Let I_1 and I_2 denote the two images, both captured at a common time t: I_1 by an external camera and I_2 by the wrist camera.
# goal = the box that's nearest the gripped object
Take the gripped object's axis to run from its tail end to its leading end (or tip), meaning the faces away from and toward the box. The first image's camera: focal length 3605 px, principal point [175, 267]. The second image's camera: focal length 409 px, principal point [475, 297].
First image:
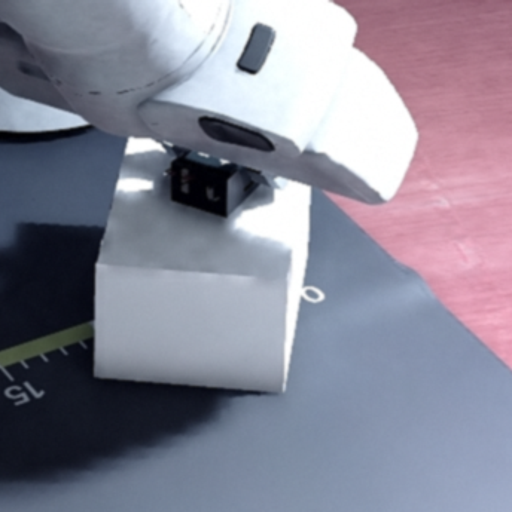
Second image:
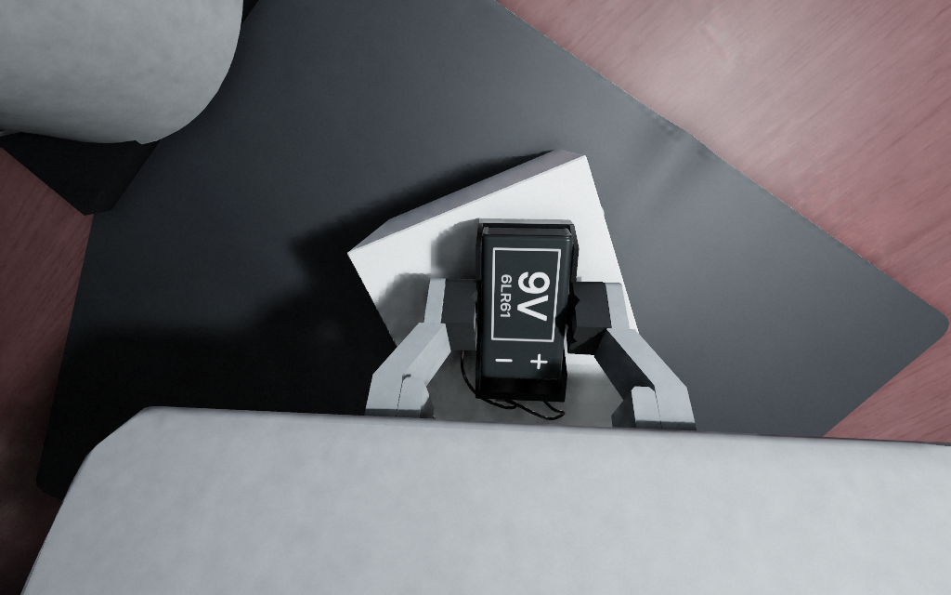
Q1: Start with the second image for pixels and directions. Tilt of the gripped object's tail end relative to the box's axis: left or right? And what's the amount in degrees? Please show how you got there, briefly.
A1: Leading end at [521, 298]
20 mm back along its center line: [523, 322]
If it were straight, that would be at [524, 323]
The difference has a component of 0.9 px left
At about 3.36 px/mm, that's 0.9 / 3.36 = 0.3 mm
Its tail end leans asin(0.3 / 20) = 1° that way, so its leading end points right
Answer: Left, 1 degree
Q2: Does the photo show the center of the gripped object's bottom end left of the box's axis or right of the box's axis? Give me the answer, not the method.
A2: Right
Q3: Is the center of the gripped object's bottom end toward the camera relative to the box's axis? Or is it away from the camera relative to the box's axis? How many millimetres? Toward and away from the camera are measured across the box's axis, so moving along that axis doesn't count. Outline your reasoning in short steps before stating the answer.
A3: The second image: leading end at [521, 298], box at [516, 344]
The first image: leading end at [228, 180], box at [206, 203]
Let g be the gap along the axis, d the offset away from the second image's camera, and s the offset to the right in the second image
s ≈ 3.4 mm
In the second image it looks -15.4 mm out along the axis: 0.47 g + 0.88 d - 0.02 s = -15.4
In the first image it looks 10.6 mm out along the axis: 0.82 g - 0.53 d - 0.21 s = 10.6
Solving: g = 1.9 mm, d = -18.4 mm
Answer: Toward, 18.4 mm
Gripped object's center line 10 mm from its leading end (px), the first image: [228, 161]
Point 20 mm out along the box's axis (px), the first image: [206, 166]
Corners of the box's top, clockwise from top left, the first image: [128, 130], [312, 144], [288, 280], [94, 265]
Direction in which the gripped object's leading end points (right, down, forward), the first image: [0.00, 0.82, 0.57]
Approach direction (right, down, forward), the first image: [0.00, 0.81, 0.58]
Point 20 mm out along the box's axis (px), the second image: [518, 373]
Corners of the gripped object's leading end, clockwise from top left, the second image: [479, 217], [570, 219], [557, 369], [479, 366]
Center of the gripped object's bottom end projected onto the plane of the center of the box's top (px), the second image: [520, 296]
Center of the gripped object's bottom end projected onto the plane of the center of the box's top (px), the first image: [228, 183]
